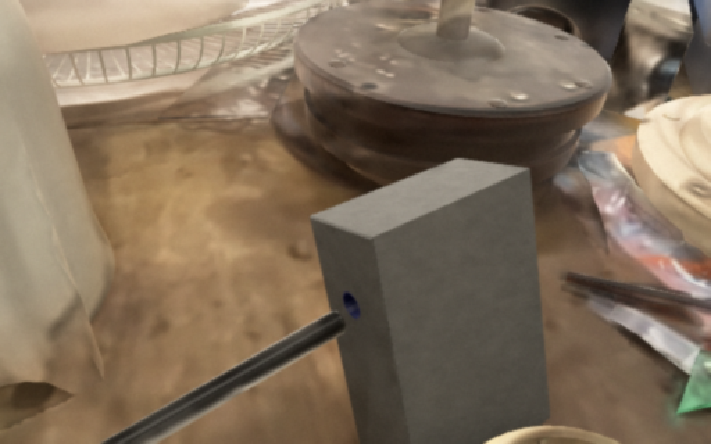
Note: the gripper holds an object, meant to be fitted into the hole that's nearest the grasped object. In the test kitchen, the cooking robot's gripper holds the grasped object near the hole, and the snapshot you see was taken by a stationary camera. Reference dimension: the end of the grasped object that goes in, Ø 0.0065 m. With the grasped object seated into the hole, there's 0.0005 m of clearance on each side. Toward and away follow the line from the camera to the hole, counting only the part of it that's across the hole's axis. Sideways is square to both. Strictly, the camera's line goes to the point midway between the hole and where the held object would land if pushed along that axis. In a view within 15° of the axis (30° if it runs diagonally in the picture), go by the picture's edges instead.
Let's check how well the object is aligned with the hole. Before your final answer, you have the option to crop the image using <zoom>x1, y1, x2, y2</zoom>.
<zoom>220, 240, 410, 430</zoom>
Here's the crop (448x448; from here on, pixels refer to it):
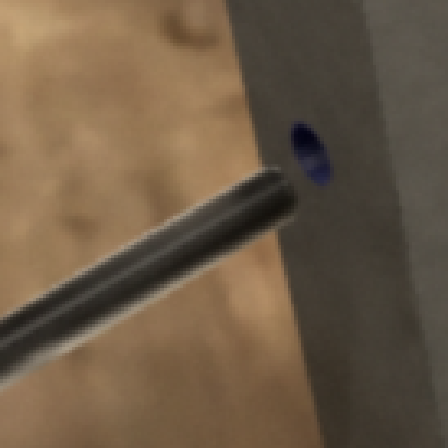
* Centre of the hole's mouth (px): (310, 154)
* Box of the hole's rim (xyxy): [292, 124, 330, 183]
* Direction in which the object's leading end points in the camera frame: [0.84, -0.44, 0.33]
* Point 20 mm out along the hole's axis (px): (166, 226)
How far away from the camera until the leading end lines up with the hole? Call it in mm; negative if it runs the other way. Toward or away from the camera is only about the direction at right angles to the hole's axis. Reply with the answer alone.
6.9
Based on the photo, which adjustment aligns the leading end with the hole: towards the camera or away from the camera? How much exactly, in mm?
Away, 6.9 mm
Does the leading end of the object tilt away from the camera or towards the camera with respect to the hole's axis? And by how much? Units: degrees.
Towards, 11°
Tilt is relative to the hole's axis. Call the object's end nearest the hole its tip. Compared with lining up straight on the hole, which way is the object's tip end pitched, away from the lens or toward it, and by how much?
Toward the lens, 11°
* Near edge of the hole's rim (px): (323, 147)
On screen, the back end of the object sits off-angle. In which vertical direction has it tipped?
Down
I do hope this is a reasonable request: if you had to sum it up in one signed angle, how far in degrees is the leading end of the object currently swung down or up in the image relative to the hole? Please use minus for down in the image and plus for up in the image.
+3°
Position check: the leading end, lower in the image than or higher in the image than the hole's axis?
Lower
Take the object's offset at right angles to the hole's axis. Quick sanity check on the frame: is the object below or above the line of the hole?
Below
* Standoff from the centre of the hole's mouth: 7.9 mm
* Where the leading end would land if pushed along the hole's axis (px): (343, 159)
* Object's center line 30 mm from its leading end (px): (43, 329)
